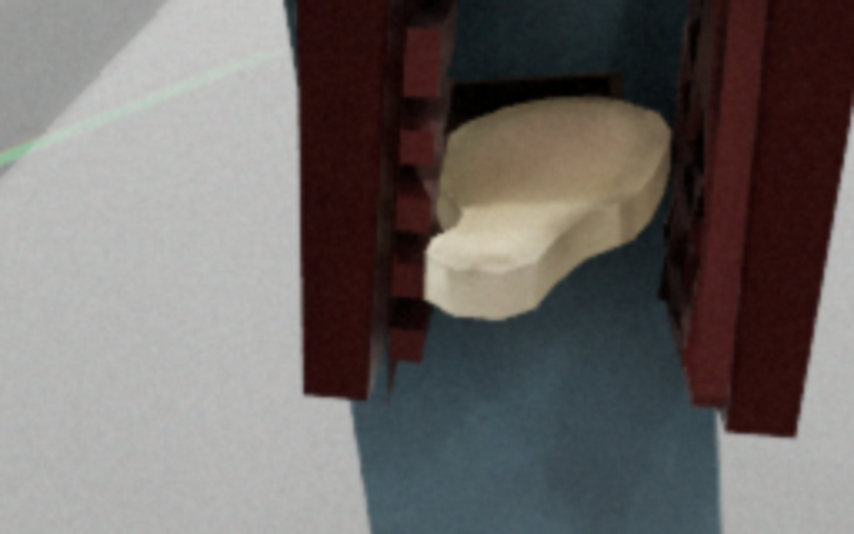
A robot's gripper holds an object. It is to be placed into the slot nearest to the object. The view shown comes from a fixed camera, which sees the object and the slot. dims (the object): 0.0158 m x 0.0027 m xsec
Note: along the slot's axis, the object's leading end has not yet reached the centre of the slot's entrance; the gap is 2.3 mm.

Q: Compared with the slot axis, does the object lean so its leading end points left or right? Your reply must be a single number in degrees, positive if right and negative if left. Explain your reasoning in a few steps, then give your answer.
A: Leading end at (566, 114)
30 mm back along its center line: (503, 264)
If it were straight, that would be at (565, 353)
The difference has a component of 66.2 px left
At about 17.61 px/mm, that's 66.2 / 17.61 = 3.8 mm
Its tail end leans asin(3.8 / 30) = 7° that way, so its leading end points right
Final answer: 7

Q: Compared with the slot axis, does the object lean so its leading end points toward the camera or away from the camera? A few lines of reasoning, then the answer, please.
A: If it were straight, the object would be seen about 28° from end-on
It's seen about 18° from end-on
Its tail end leans 28 - 18 = 10° toward the camera, so its leading end points away from the camera
Final answer: away

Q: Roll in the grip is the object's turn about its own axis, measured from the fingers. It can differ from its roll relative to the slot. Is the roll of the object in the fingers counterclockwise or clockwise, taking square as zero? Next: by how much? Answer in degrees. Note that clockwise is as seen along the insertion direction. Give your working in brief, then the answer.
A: Across its leading end, its midline runs from (514, 117) to (619, 110)
Square in the fingers, that would run from (514, 108) to (619, 119)
So it's rolled about 10° counterclockwise
Final answer: 10° counterclockwise

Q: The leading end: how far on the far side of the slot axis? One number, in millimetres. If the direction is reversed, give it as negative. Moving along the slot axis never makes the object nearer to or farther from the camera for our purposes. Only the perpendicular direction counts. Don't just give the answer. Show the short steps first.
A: Leading end at (566, 114), slot at (492, 111)
Gap along the axis ≈ 2.3 mm
Pushed straight in, it lands at (566, 99)
Its miss has a component of 14.6 px toward the camera
Scale that way ≈ 11.84 px/mm
Offset = 14.6 / 11.84 = 1.2 mm
Final answer: -1.2

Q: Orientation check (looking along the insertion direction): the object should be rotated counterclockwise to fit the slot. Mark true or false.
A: False

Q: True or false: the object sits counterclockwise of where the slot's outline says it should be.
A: True.

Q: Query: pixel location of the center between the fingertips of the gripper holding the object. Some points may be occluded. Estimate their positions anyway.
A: (544, 346)

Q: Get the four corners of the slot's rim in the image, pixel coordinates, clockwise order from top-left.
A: (370, 90), (611, 73), (615, 131), (378, 146)

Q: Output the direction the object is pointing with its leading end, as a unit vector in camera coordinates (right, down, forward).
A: [0.28, -0.30, 0.91]

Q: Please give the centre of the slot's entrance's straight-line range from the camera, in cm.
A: 12.8 cm

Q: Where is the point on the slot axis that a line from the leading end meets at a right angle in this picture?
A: (490, 125)
